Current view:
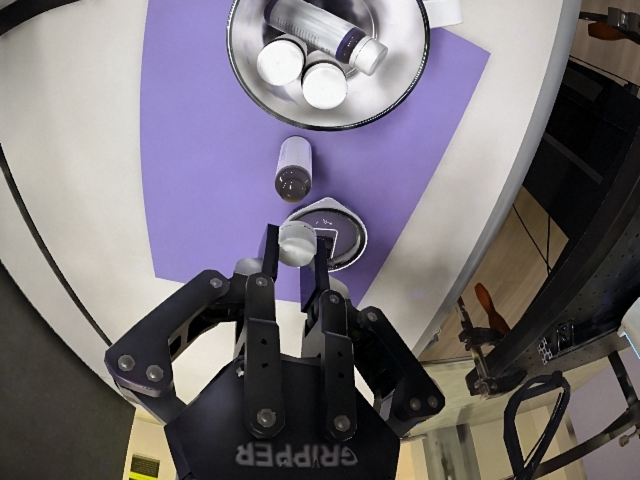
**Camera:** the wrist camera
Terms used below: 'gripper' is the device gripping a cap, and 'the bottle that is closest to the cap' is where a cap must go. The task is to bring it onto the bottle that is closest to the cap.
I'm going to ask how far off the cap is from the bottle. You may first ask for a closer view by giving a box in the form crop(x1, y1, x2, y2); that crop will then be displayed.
crop(240, 140, 360, 260)
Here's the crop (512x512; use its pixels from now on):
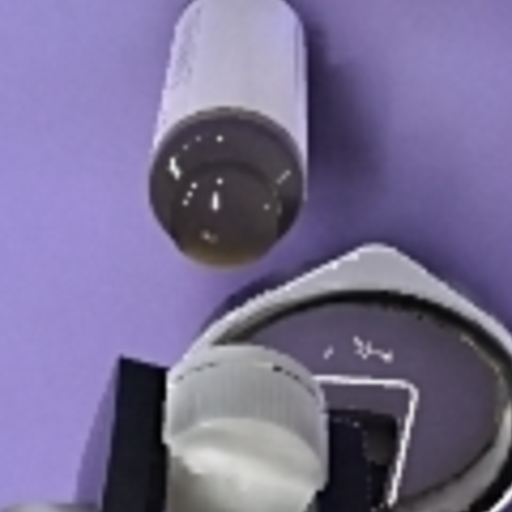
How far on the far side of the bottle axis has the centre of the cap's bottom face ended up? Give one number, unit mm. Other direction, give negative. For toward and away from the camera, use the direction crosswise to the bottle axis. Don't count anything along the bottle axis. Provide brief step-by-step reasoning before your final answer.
Leading end at (239, 408), bottle at (223, 225)
Gap along the axis ≈ 35.1 mm
Pushed straight on, it lands at (246, 252)
Its miss has a component of 25.9 px away from the camera
Scale that way ≈ 5.7 px/mm
Offset = 25.9 / 5.7 = 4.5 mm
So: 4.5
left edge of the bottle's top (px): (168, 222)
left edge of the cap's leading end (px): (154, 404)
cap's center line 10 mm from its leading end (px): (237, 464)
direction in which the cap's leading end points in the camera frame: [-0.04, -0.68, 0.73]
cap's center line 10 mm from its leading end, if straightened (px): (237, 463)
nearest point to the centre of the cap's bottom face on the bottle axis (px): (213, 379)
